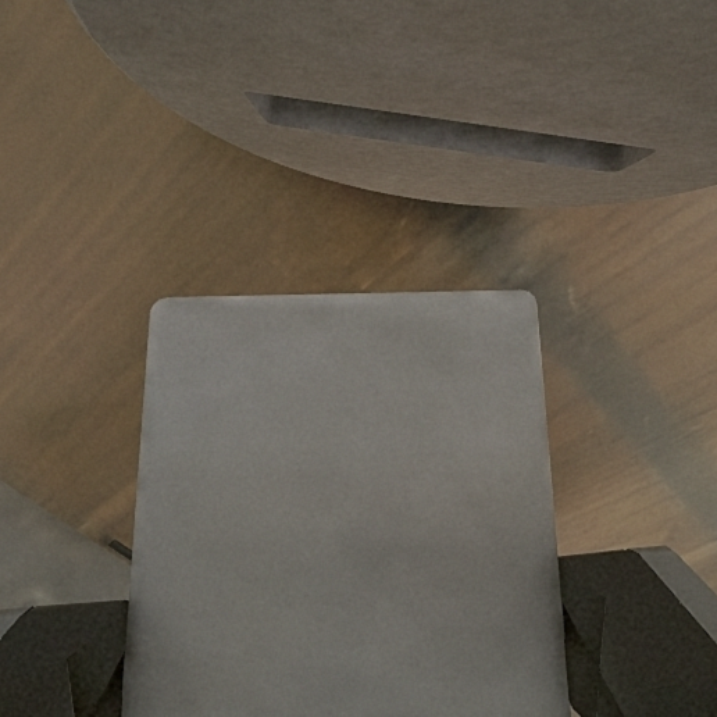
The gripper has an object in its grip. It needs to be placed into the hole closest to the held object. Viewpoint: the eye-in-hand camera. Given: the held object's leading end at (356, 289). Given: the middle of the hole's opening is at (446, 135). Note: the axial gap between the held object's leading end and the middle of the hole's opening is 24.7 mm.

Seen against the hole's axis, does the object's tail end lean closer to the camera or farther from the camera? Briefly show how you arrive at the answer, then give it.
Leading end at (356, 289)
50 mm back along its center line: (354, 686)
If it were straight, that would be at (304, 655)
The difference has a component of 30.1 px closer to the camera
At about 7.31 px/mm, that's 30.1 / 7.31 = 4.1 mm
Its tail end leans asin(4.1 / 50) = 5° that way, so its leading end points farther from the camera
=> closer

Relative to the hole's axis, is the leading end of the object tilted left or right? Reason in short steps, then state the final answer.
Leading end at (356, 289)
50 mm back along its center line: (354, 686)
If it were straight, that would be at (304, 655)
The difference has a component of 54.4 px right
At about 7.65 px/mm, that's 54.4 / 7.65 = 7.1 mm
Its tail end leans asin(7.1 / 50) = 8° that way, so its leading end points left
=> left

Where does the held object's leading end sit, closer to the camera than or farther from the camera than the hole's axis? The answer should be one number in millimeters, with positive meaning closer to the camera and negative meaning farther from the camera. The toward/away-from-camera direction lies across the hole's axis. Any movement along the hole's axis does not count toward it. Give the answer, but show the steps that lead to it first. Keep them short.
Leading end at (356, 289), hole at (446, 135)
Gap along the axis ≈ 24.7 mm
Pushed straight in, it lands at (381, 118)
Its miss has a component of 7.8 px closer to the camera
Scale that way ≈ 2.7 px/mm
Offset = 7.8 / 2.7 = 2.9 mm
=> 2.9

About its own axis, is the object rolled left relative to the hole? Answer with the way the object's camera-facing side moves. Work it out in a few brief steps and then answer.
Across its leading end, its midline runs from (166, 289) to (528, 290)
Matched to the hole, that would run from (175, 290) to (535, 288)
So it's rolled about 6° right
=> no
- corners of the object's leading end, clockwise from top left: (156, 287), (537, 288), (520, 291), (176, 290)
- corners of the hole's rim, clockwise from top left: (241, 90), (660, 150), (615, 173), (267, 123)
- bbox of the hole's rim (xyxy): [241, 90, 660, 173]
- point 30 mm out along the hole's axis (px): (418, 334)
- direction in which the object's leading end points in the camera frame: [-0.01, -0.99, 0.12]
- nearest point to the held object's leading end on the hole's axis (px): (423, 298)
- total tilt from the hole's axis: 9°
